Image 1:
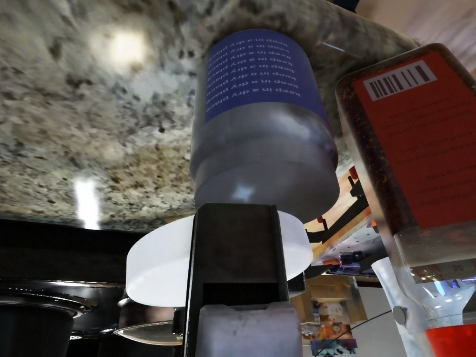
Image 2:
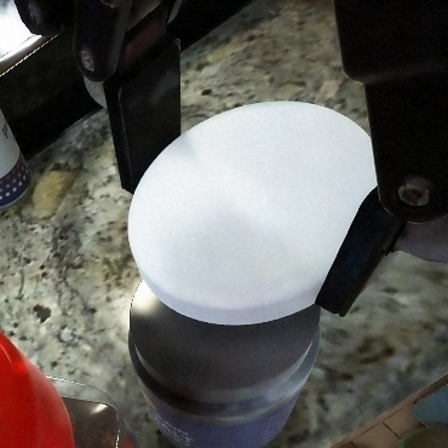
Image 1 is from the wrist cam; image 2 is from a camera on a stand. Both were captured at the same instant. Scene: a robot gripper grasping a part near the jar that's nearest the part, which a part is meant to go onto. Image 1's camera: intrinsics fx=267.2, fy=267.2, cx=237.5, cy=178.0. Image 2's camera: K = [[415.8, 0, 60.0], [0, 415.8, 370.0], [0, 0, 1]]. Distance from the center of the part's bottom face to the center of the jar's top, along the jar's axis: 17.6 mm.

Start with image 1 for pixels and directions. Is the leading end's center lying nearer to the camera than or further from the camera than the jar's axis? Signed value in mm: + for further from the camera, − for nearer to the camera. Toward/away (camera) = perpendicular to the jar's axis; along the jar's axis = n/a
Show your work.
Image 1: leading end at (220, 251), jar at (266, 204)
Image 2: leading end at (242, 223), jar at (217, 307)
Let g be the gap along the axis, d the offset away from image 1's camera, and s the offset to the right in image 1
s ≈ -19.0 mm
In image 1 it looks 16.0 mm out along the axis: 0.88 g + 0.47 d + 0.05 s = 16.0
In image 2 it looks 7.1 mm across the axis (right is positive): -0.86 d - 0.51 s = 7.1
Solving: g = 17.7 mm, d = 3.0 mm
Final answer: 3.0
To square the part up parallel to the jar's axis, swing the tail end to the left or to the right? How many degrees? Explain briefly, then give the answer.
Leading end at (220, 251)
10 mm back along its center line: (224, 277)
If it were straight, that would be at (220, 278)
The difference has a component of 4.2 px to the right
At about 2.77 px/mm, that's 4.2 / 2.77 = 1.5 mm
Its tail end leans asin(1.5 / 10) = 9° that way, so its leading end points to the left
Final answer: 9° left
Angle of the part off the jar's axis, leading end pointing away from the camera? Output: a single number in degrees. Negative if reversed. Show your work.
If it were straight, the part would be seen about 71° from end-on
It's seen about 69° from end-on
Its tail end leans 71 - 69 = 2° nearer to the camera, so its leading end points further from the camera
Final answer: 2
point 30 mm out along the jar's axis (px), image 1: (274, 281)
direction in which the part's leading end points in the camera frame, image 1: [-0.19, -0.79, 0.58]
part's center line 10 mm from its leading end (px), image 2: (242, 202)
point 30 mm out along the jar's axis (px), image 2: (217, 245)
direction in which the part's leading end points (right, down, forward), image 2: [0.39, 0.27, 0.88]
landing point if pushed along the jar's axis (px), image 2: (240, 260)
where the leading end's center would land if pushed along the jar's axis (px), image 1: (220, 210)
